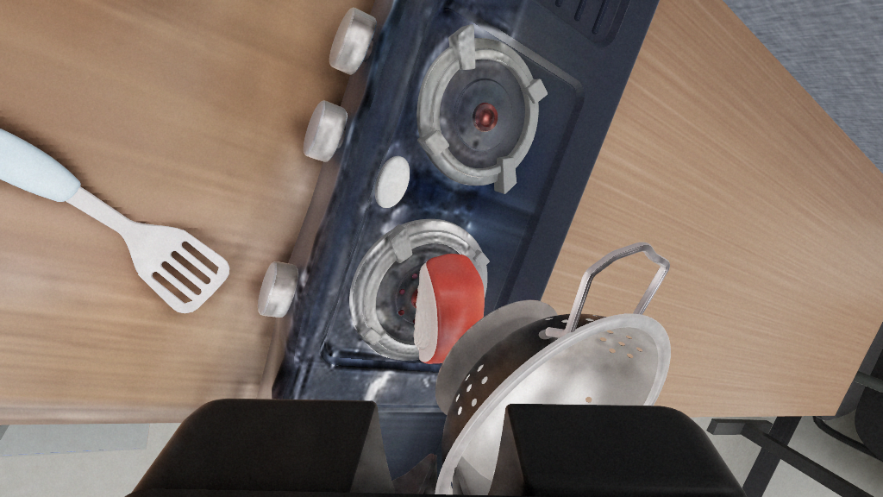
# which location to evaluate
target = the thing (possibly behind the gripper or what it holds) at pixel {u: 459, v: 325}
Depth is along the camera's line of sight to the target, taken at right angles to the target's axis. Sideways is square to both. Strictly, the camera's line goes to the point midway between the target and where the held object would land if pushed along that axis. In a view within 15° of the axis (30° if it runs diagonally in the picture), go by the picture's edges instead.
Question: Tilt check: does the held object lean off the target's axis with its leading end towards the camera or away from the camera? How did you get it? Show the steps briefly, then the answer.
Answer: If it were straight, the held object would be seen about 48° from end-on
It's seen about 57° from end-on
Its tail end leans 57 - 48 = 9° away from the camera, so its leading end points towards the camera
Final answer: Towards

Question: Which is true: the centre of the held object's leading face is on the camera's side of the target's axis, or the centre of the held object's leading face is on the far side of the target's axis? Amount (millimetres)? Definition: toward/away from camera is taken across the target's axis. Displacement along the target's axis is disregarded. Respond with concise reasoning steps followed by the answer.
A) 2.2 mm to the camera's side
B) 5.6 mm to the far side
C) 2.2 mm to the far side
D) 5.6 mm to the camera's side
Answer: Leading end at (500, 361), target at (459, 325)
Gap along the axis ≈ 40.2 mm
Pushed straight on, it lands at (452, 320)
Its miss has a component of 8.9 px towards the camera
Scale that way ≈ 1.59 px/mm
Offset = 8.9 / 1.59 = 5.6 mm
Final answer: D

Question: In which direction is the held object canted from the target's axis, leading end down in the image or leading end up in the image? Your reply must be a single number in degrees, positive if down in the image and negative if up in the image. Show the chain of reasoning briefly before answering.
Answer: Leading end at (500, 361)
20 mm back along its center line: (531, 397)
If it were straight, that would be at (532, 389)
The difference has a component of 6.9 px down in the image
At about 2.74 px/mm, that's 6.9 / 2.74 = 2.5 mm
Its tail end leans asin(2.5 / 20) = 7° that way, so its leading end points up in the image
Final answer: -7
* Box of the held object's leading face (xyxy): [434, 299, 559, 418]
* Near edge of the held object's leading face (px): (463, 331)
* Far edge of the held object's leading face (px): (530, 385)
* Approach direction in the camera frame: [-0.46, -0.28, 0.84]
